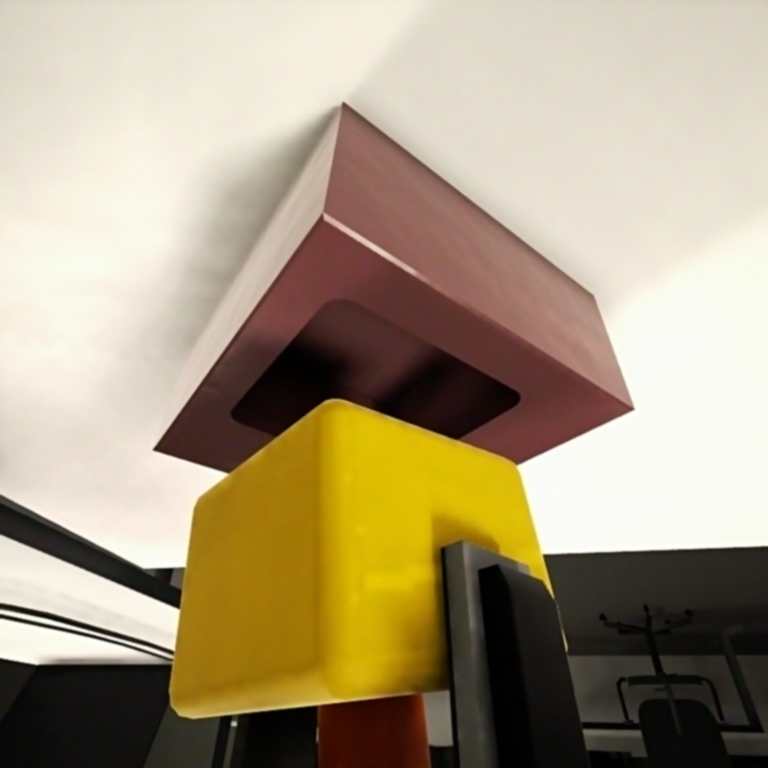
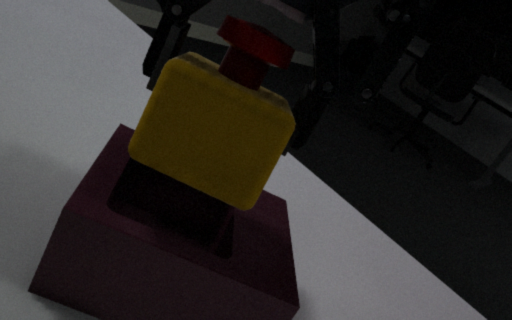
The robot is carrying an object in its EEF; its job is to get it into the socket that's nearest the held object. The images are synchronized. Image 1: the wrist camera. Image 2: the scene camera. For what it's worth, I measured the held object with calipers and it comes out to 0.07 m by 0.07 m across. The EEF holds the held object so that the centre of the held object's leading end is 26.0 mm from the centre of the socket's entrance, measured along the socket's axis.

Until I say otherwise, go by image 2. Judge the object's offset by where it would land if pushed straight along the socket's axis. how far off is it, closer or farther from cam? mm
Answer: closer, 4.5 mm
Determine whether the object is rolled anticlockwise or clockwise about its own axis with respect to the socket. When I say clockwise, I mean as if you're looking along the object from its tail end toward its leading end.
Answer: clockwise
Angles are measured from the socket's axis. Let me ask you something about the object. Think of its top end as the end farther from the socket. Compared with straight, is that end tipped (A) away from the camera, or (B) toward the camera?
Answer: A
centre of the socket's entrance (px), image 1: [370, 408]
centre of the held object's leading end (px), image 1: [356, 474]
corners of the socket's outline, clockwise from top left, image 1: [334, 290], [529, 398], [391, 478], [224, 417]
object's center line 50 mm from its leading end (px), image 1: [368, 673]
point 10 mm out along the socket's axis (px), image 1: [369, 434]
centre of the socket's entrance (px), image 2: [178, 202]
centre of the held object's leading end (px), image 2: [194, 168]
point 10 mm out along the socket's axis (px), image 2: [185, 188]
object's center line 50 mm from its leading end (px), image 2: [233, 88]
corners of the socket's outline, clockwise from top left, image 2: [133, 151], [235, 197], [231, 262], [103, 207]
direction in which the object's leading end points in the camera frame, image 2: [-0.45, 0.86, 0.23]
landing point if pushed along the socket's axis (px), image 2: [175, 205]
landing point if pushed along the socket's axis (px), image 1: [360, 402]
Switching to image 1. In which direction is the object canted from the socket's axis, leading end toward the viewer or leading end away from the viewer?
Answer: toward
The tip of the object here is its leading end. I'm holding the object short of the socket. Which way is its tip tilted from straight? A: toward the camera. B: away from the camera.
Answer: A
